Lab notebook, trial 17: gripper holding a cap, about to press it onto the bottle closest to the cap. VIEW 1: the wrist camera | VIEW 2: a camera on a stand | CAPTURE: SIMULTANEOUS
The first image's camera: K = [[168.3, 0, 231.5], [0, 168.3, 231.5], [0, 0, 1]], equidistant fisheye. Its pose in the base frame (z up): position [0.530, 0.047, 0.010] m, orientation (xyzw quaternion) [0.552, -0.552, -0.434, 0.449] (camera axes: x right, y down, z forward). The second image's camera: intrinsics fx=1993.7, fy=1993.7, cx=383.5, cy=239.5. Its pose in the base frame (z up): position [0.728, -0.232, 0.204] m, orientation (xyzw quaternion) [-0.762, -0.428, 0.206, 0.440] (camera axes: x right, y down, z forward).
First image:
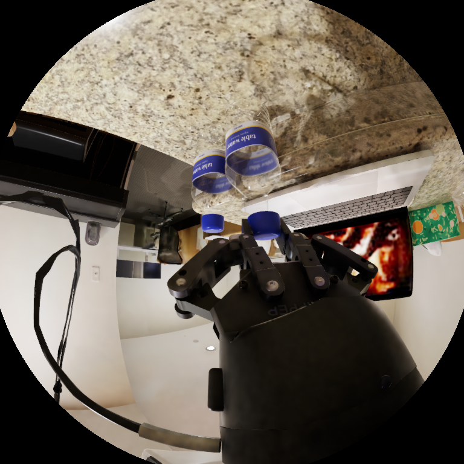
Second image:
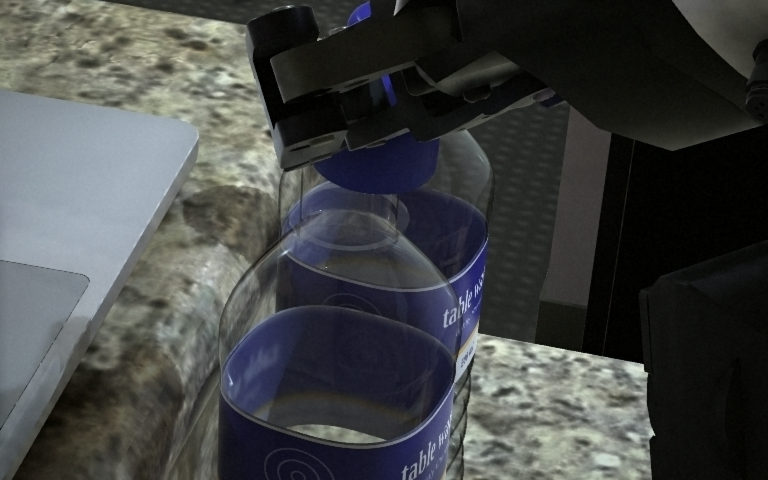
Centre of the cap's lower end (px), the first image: (263, 217)
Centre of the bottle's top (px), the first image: (256, 211)
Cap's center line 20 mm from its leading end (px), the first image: (265, 237)
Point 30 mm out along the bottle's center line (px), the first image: (258, 239)
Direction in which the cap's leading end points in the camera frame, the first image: [-0.02, -0.95, 0.30]
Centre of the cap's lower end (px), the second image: (373, 159)
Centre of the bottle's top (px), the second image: (351, 168)
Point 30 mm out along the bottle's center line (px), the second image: (358, 63)
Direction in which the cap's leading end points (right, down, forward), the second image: [-0.10, 0.80, 0.58]
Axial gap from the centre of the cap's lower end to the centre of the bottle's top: 11.2 mm
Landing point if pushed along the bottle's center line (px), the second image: (370, 198)
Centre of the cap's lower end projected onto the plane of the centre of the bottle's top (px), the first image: (262, 206)

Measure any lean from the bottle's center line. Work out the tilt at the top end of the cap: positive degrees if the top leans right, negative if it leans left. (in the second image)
+2°

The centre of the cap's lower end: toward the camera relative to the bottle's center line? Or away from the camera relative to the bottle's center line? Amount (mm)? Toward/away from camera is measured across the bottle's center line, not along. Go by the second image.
Toward, 14.6 mm

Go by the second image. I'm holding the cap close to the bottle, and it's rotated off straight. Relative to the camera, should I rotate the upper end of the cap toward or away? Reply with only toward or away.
away

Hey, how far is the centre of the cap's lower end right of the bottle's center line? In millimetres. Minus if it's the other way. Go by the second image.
5.3

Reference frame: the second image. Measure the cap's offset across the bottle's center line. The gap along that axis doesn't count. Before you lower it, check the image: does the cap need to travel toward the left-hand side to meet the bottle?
Yes

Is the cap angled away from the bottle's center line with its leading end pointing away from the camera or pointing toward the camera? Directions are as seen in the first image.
Away

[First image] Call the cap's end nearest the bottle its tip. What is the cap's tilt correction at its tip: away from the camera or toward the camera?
The tip needs 4° toward the camera.
